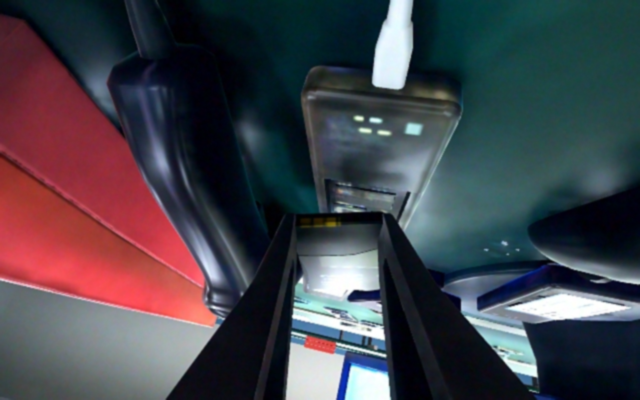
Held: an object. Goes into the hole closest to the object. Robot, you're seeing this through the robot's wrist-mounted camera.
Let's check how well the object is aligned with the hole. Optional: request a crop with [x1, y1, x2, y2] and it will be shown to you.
[240, 120, 460, 340]
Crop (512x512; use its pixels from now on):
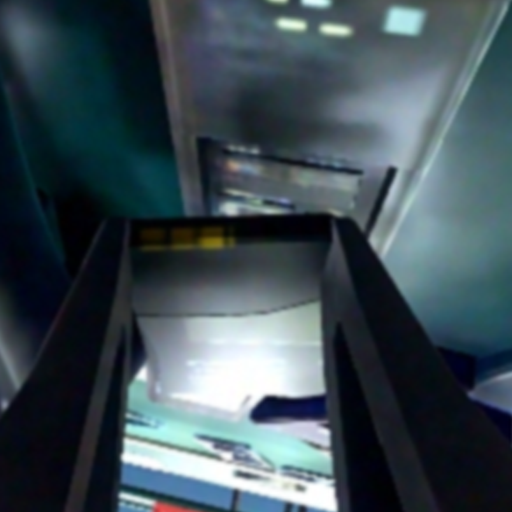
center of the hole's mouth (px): [285, 216]
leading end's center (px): [230, 297]
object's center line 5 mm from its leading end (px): [230, 322]
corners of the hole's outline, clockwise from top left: [194, 135], [400, 166], [353, 276], [207, 250]
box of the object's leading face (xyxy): [117, 209, 336, 360]
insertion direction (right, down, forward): [0.22, -0.87, 0.43]
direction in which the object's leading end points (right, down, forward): [0.02, -0.78, 0.63]
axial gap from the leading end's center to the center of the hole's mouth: 24.0 mm
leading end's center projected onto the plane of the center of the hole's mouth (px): [252, 184]

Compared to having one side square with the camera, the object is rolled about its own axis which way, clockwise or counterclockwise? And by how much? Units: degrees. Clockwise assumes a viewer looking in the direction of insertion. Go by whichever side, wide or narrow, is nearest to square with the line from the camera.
counterclockwise, 1 deg

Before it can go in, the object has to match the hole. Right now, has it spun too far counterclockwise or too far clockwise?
counterclockwise

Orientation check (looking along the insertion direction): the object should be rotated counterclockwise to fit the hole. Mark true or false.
False

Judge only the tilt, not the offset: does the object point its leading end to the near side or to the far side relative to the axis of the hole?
far side

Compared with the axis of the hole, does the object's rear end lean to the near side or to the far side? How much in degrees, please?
near side, 12 deg

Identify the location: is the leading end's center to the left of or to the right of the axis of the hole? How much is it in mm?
left, 7.8 mm

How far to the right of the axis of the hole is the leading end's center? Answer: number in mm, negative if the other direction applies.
-7.8

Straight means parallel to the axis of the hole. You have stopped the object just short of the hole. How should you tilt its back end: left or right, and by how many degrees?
Left, 11°

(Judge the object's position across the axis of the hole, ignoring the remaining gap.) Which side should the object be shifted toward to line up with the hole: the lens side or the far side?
the far side

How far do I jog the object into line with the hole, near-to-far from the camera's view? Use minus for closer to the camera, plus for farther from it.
+11.9 mm
